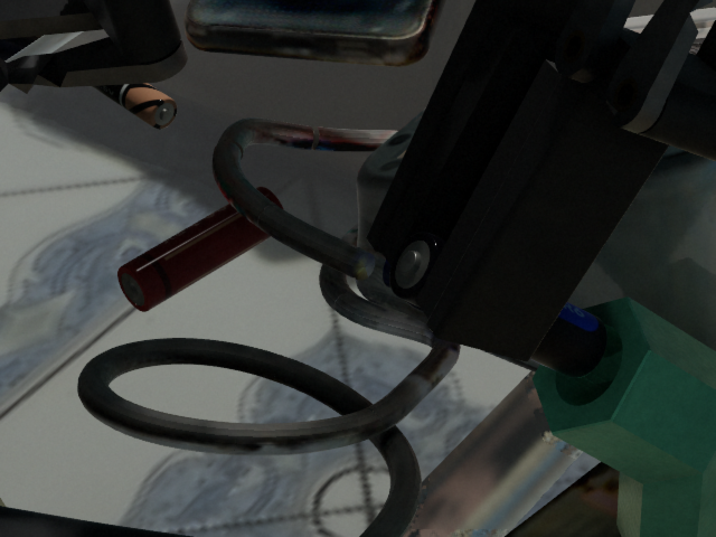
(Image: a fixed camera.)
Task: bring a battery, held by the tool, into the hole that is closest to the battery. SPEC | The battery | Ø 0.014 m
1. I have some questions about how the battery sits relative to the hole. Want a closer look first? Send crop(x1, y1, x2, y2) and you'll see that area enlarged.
crop(510, 280, 700, 470)
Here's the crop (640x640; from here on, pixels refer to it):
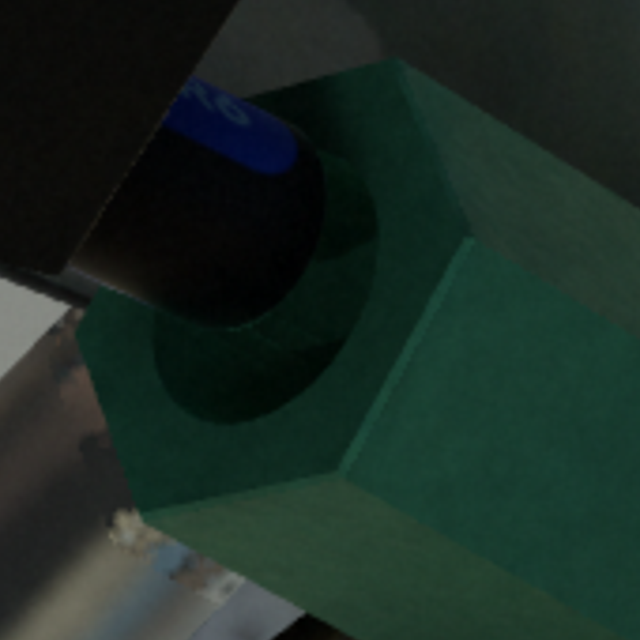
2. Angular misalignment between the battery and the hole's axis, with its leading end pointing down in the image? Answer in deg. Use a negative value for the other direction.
-4
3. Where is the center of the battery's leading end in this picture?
(250, 229)
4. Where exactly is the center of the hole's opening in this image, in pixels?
(263, 285)
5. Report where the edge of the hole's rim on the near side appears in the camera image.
(349, 337)
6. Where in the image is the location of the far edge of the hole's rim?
(181, 236)
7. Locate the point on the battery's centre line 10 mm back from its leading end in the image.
(137, 174)
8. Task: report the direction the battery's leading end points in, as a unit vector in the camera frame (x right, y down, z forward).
[0.75, 0.36, 0.55]
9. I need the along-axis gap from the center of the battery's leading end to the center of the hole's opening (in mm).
2.5 mm
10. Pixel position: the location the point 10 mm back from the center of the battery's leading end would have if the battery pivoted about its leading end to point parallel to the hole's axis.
(142, 165)
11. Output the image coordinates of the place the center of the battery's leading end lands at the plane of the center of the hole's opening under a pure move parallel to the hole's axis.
(277, 245)
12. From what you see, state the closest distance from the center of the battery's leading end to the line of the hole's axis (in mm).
2.7 mm
